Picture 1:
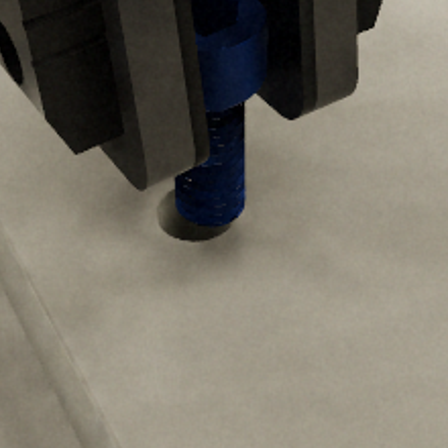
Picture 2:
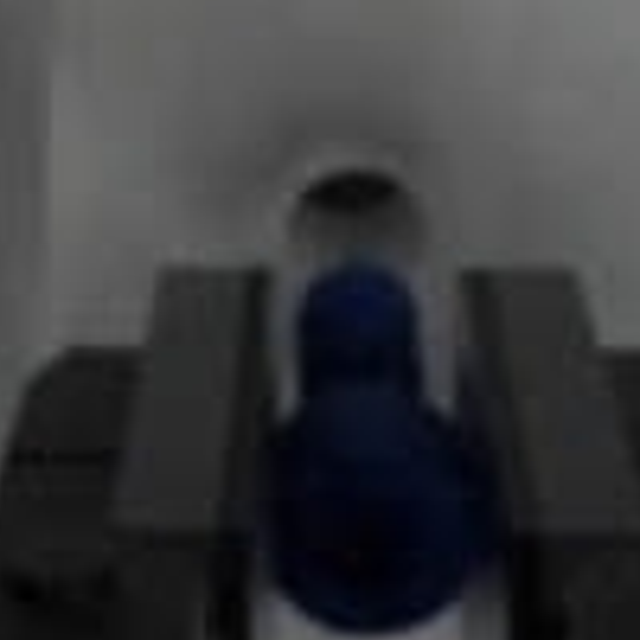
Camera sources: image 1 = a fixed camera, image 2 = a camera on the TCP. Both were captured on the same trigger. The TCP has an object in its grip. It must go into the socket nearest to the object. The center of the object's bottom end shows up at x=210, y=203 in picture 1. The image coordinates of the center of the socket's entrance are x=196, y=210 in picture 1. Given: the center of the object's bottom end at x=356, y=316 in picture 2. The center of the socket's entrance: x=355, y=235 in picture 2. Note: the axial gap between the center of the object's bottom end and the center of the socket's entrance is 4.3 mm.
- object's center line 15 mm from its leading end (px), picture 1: x=207, y=100
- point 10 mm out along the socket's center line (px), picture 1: x=194, y=144
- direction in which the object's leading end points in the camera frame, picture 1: [-0.02, 0.82, 0.57]
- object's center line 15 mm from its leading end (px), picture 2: x=364, y=438
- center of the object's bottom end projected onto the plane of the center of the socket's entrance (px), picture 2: x=353, y=286
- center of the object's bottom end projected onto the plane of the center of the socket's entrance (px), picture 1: x=211, y=230

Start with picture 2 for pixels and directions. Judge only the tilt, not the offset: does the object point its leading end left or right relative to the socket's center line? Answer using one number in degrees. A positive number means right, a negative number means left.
1

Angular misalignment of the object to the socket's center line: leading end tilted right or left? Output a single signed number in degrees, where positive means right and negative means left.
1

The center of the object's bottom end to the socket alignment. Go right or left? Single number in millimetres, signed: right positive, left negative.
1

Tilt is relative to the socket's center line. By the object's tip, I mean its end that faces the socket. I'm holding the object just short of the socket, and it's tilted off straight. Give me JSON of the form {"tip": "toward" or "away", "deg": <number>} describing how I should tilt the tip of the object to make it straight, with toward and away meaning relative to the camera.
{"tip": "away", "deg": 2}

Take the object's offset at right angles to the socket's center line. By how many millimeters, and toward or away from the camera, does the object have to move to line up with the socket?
4 mm toward the camera.

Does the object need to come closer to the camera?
Yes.
